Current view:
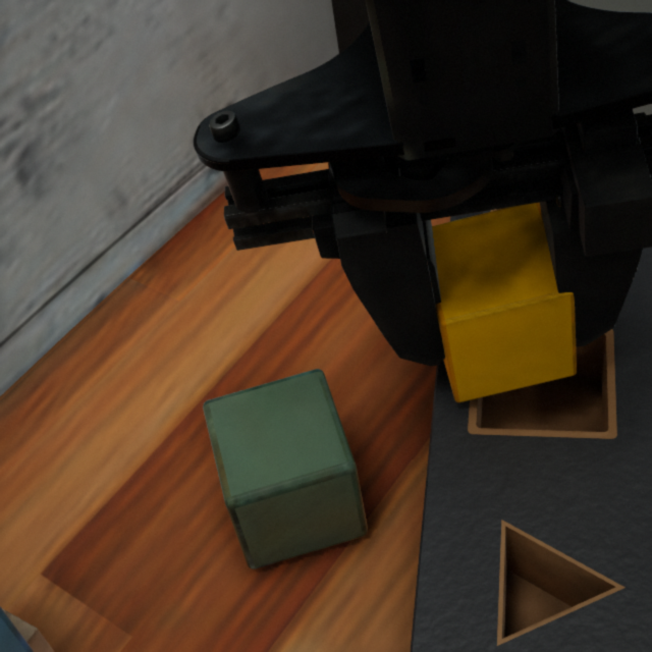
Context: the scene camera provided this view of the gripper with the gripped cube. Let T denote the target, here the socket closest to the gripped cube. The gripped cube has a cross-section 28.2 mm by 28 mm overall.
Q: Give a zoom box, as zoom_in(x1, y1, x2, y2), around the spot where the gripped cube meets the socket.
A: zoom_in(272, 190, 652, 570)
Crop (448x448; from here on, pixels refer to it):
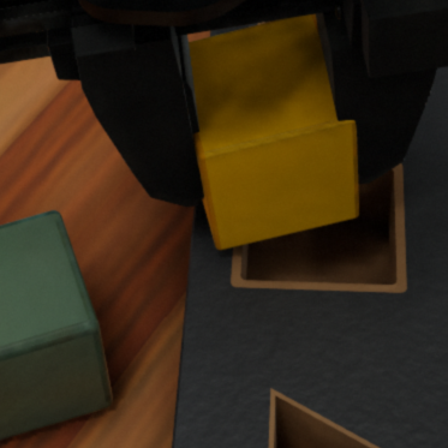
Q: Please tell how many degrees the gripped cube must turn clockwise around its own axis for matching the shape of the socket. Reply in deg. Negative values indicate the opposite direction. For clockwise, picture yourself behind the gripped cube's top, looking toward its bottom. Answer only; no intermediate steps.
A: 16.0
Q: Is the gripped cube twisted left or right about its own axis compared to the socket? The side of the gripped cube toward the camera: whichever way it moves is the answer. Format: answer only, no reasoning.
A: Right
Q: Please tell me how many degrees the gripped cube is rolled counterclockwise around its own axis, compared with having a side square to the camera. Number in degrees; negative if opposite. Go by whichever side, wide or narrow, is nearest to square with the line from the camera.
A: 8.8
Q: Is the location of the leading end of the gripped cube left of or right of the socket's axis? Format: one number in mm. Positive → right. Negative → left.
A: -9
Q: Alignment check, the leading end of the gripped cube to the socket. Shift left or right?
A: Right
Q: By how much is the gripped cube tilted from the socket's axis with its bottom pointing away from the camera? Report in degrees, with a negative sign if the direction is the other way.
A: 3.8
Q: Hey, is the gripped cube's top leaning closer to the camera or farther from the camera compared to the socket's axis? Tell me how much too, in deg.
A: Closer, 3.8°
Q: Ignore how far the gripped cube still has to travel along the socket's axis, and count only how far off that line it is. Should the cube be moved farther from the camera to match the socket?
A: No
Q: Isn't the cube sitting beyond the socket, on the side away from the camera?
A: Yes
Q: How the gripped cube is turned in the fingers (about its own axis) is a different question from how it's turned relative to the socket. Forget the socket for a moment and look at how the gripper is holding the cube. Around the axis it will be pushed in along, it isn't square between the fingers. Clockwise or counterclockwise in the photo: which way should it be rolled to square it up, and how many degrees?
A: clockwise, 6.9 degrees
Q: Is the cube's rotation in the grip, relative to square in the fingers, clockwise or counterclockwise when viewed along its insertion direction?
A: Counterclockwise
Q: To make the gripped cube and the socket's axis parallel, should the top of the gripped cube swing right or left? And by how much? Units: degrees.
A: Right, 3.4°
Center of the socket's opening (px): (319, 222)
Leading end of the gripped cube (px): (270, 180)
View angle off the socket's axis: 39.2°
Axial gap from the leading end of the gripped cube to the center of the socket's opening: 4 mm
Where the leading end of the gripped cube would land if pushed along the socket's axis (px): (271, 193)
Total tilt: 5.1°
